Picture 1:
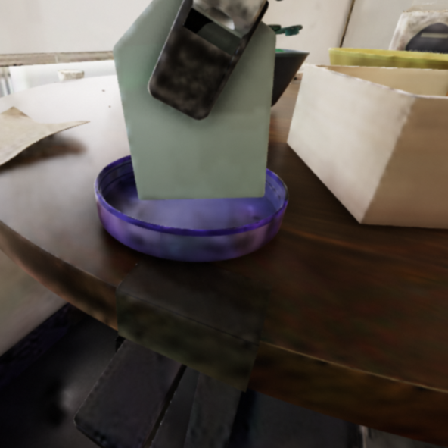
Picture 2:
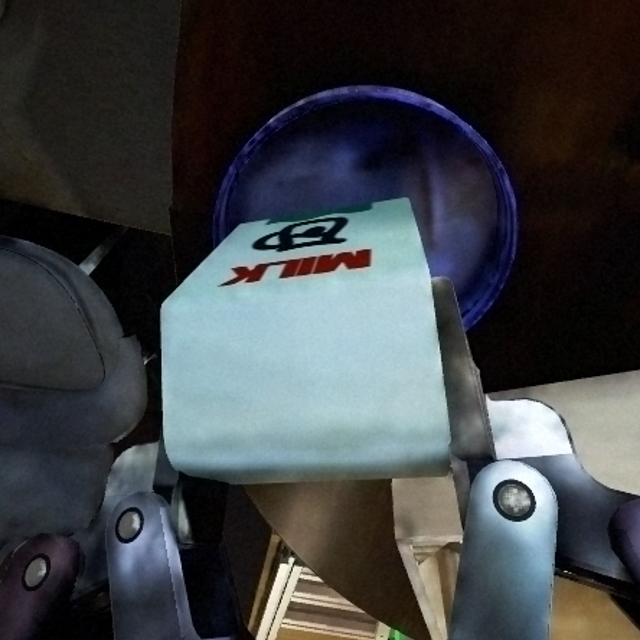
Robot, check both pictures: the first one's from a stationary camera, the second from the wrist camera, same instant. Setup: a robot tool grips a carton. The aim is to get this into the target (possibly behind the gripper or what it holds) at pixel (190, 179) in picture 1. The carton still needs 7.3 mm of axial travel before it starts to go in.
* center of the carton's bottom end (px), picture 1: [203, 173]
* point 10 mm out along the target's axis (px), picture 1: [192, 160]
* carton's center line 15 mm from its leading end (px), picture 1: [202, 142]
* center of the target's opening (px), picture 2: [360, 255]
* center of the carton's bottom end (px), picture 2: [336, 287]
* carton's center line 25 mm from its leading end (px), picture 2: [330, 325]
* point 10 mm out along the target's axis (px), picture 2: [361, 271]
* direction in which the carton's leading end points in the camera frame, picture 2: [0.12, -0.48, 0.87]
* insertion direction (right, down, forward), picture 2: [0.08, -0.58, 0.81]
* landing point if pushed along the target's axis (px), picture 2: [337, 275]
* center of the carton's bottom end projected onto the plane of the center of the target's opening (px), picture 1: [201, 188]
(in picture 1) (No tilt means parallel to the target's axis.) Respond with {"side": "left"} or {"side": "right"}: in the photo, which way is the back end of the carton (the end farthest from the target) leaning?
{"side": "left"}
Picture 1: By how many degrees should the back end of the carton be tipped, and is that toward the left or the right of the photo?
7°, toward the right.
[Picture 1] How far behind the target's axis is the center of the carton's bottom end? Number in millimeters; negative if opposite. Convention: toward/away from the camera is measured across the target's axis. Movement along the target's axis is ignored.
-9
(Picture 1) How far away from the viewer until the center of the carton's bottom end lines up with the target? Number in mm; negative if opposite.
+9
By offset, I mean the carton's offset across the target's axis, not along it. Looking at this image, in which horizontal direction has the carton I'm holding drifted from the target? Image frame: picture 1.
To the right.
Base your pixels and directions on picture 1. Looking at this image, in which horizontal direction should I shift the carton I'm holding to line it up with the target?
To the left.
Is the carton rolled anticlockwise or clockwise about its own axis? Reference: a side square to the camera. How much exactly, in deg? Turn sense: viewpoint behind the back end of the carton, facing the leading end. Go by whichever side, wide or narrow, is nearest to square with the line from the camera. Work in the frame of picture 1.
clockwise, 4 degrees
